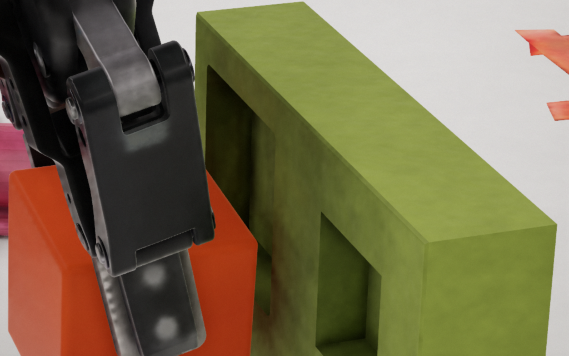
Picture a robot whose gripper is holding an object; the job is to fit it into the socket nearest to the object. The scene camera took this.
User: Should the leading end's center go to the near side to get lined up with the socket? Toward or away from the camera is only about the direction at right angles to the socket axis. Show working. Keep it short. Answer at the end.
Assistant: Leading end at (220, 274), socket at (237, 188)
Gap along the axis ≈ 8.9 mm
Pushed straight in, it lands at (252, 269)
Its miss has a component of 3.9 px to the near side
Scale that way ≈ 1.25 px/mm
Offset = 3.9 / 1.25 = 3.1 mm
Answer: no
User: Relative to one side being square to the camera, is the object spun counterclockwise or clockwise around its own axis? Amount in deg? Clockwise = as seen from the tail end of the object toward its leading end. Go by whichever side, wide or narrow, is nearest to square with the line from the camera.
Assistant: clockwise, 34°
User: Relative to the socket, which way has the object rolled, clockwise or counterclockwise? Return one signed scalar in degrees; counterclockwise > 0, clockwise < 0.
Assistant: -6
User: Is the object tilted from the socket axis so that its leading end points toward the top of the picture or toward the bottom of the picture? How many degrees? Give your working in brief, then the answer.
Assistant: Leading end at (220, 274)
30 mm back along its center line: (109, 291)
If it were straight, that would be at (108, 290)
The difference has a component of 1.5 px toward the bottom of the picture
At about 3.96 px/mm, that's 1.5 / 3.96 = 0.4 mm
Its tail end leans asin(0.4 / 30) = 1° that way, so its leading end points toward the top of the picture
Answer: up, 1°
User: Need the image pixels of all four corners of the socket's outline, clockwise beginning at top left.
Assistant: (207, 62), (275, 134), (269, 318), (203, 236)
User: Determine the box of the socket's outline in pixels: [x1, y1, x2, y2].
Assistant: [203, 62, 275, 318]
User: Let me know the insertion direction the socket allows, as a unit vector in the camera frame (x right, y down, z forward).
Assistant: [0.93, -0.12, 0.34]
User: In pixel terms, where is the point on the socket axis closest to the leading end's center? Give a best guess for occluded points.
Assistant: (205, 192)
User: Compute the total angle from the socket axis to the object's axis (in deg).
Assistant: 1°
